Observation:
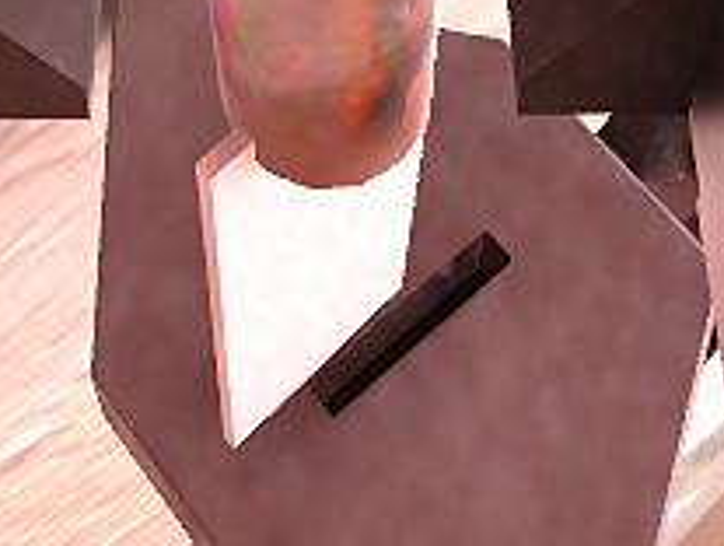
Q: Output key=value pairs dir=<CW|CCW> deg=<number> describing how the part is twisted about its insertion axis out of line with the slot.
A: dir=CCW deg=3
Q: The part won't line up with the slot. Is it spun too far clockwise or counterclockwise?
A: It's spun 3° too far counterclockwise.
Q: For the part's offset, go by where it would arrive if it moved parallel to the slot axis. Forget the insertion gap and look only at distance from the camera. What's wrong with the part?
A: Too close to the camera.
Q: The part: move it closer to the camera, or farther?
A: Farther
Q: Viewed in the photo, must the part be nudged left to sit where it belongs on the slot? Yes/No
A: No
